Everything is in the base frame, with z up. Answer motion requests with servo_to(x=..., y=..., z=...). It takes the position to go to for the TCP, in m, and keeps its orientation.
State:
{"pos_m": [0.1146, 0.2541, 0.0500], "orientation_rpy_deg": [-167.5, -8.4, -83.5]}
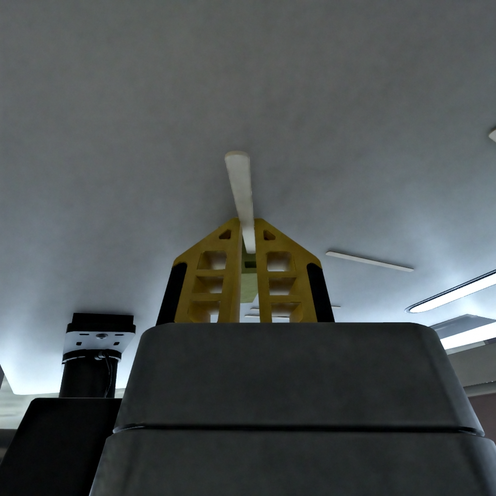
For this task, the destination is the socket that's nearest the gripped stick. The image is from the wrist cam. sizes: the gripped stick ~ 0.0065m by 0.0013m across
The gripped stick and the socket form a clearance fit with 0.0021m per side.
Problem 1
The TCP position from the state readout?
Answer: [0.1146, 0.2541, 0.0500]
